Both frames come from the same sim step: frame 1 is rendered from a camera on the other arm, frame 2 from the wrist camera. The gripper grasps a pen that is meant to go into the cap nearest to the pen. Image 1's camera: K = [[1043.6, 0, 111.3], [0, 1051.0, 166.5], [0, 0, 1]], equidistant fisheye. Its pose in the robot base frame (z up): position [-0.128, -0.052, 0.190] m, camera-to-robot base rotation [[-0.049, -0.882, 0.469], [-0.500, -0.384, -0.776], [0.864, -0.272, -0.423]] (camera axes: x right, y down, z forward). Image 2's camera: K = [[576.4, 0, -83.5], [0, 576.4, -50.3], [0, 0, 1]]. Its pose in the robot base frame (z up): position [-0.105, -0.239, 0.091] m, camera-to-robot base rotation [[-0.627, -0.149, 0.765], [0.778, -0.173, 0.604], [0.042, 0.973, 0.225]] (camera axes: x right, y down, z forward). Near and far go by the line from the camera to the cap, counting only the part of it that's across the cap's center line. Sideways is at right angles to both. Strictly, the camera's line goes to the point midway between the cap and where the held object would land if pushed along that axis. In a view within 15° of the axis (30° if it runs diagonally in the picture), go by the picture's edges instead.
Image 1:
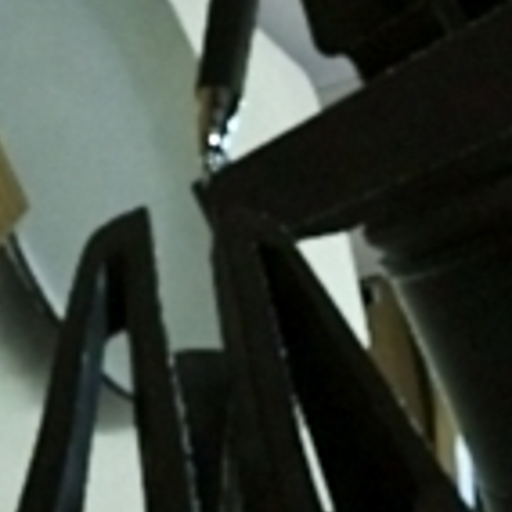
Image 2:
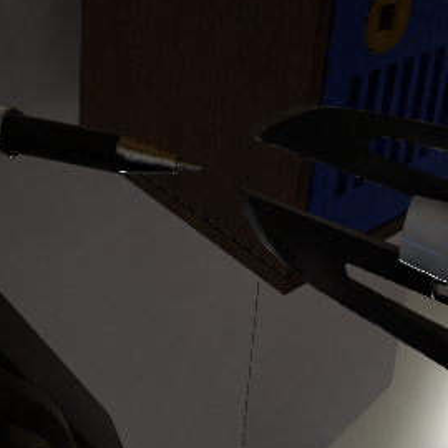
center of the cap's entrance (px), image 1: [194, 360]
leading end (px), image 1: [204, 187]
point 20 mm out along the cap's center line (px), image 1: [184, 197]
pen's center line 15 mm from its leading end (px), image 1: [221, 84]
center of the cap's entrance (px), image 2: [410, 227]
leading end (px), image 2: [203, 170]
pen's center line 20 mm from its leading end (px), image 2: [86, 146]
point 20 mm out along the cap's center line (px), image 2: [239, 162]
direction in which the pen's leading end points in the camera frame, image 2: [0.67, -0.08, -0.74]
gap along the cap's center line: 23.1 mm
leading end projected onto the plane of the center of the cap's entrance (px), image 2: [398, 250]
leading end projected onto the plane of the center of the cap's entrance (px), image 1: [217, 369]
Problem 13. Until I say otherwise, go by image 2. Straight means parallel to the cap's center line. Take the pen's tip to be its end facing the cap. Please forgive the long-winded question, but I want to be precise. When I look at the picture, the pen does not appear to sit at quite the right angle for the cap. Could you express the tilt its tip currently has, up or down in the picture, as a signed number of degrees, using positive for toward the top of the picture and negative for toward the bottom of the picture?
+12°
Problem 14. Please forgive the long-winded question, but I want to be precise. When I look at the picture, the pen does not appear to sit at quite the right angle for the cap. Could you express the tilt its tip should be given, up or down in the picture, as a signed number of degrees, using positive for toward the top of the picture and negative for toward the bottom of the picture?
-12°
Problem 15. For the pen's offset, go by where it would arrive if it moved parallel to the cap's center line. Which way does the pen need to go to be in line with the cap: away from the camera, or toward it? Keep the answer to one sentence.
It needs to go away from the camera.
